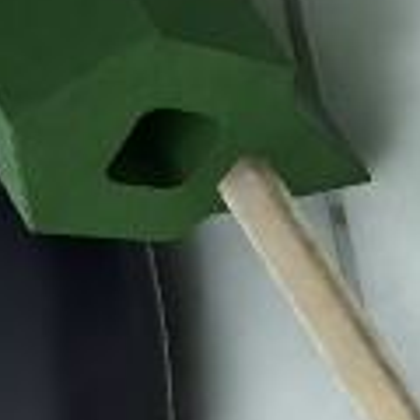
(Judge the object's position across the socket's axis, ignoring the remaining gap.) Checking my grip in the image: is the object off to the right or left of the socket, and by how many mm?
Right, 5.3 mm

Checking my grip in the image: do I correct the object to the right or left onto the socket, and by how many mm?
Left, 5.3 mm

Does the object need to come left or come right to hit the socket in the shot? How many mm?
Left, 5.3 mm

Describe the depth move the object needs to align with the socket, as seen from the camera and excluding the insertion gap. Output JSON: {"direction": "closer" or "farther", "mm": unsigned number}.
{"direction": "closer", "mm": 3.4}

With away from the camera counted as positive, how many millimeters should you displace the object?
-3.4 mm

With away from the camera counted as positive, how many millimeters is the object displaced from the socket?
3.4 mm
